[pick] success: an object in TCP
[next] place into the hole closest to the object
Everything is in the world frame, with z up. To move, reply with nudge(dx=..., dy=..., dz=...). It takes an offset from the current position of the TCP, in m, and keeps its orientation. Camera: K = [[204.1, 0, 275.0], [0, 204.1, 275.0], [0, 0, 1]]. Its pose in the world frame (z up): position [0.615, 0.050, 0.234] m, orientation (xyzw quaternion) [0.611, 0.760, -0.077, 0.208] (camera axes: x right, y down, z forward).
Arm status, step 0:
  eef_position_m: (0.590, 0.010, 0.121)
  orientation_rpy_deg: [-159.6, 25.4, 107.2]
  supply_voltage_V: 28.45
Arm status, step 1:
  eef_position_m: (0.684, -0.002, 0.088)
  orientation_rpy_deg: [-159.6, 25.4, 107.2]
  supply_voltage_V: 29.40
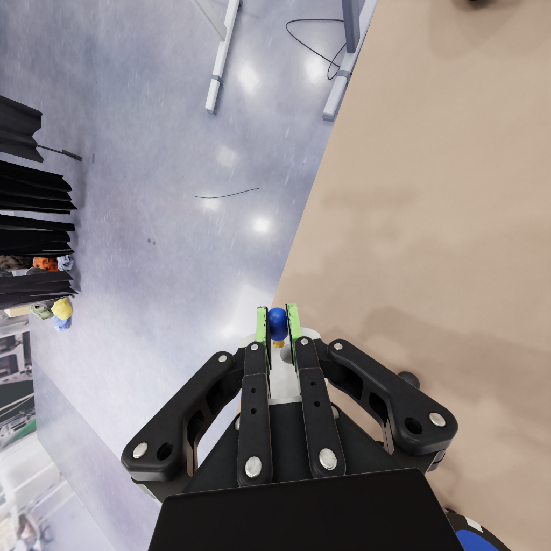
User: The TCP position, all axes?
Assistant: (0.684, -0.002, 0.088)
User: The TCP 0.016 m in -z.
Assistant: nudge(dx=0.000, dy=0.000, dz=-0.016)
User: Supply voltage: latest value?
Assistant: 29.40 V
